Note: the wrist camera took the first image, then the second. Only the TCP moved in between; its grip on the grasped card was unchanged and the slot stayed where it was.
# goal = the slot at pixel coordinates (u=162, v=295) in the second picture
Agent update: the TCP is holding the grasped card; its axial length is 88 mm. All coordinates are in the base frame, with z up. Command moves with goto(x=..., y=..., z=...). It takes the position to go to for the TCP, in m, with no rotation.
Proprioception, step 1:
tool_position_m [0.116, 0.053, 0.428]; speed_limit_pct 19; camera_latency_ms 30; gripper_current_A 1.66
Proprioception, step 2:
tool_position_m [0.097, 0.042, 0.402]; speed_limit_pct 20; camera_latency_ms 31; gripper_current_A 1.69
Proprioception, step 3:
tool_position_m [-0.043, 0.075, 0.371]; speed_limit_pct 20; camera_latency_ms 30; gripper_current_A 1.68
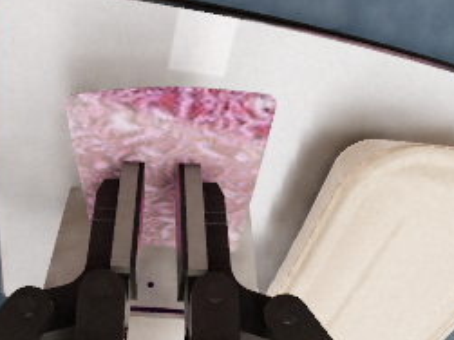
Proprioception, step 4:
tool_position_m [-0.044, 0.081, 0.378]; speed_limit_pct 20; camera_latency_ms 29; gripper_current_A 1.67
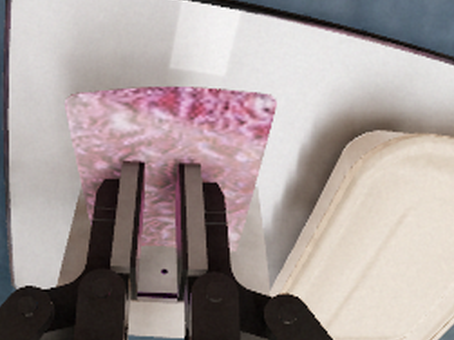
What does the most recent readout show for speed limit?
20%
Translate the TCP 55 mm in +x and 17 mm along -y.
goto(x=0.011, y=0.064, z=0.378)
